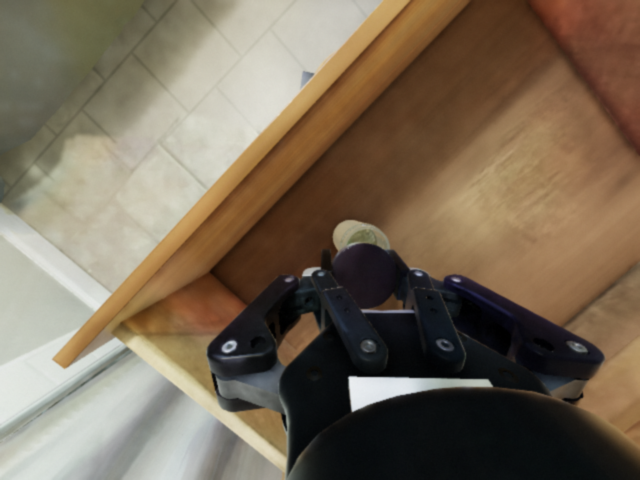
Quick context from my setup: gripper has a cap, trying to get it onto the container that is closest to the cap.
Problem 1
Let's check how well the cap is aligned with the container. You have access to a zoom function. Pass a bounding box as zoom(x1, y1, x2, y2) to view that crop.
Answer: zoom(280, 210, 400, 330)
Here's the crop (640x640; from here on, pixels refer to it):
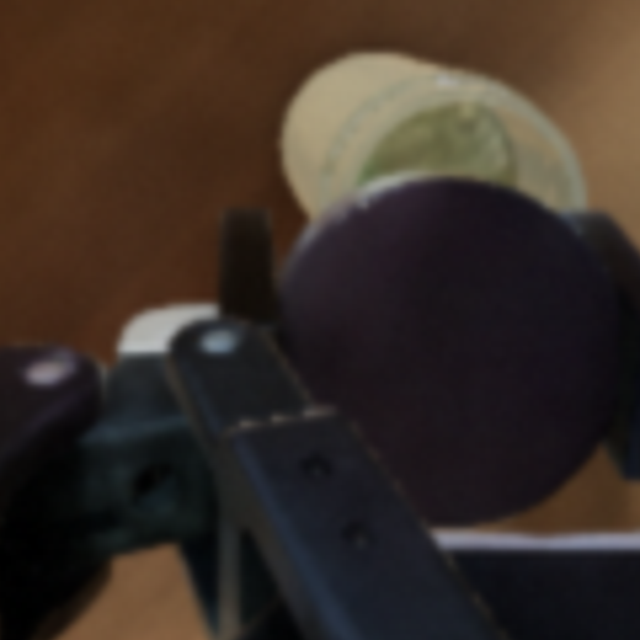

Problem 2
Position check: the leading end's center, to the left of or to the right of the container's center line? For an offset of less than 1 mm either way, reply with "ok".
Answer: left

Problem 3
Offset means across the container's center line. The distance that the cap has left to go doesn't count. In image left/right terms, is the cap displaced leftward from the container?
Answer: Yes

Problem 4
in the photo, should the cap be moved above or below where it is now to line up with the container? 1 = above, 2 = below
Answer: 1

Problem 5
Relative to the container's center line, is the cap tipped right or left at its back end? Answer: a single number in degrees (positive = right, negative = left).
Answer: -1

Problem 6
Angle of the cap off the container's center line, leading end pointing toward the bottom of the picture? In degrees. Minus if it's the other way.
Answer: 5
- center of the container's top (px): (462, 213)
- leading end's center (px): (430, 335)
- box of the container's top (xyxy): [336, 87, 587, 335]

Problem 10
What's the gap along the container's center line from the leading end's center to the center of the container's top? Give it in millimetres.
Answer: Can't tell exactly at this size: about 17 to 36 mm. A closer look would settle it.
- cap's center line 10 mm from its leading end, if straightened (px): (447, 358)
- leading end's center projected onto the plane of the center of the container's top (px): (398, 290)
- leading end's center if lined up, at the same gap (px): (505, 246)
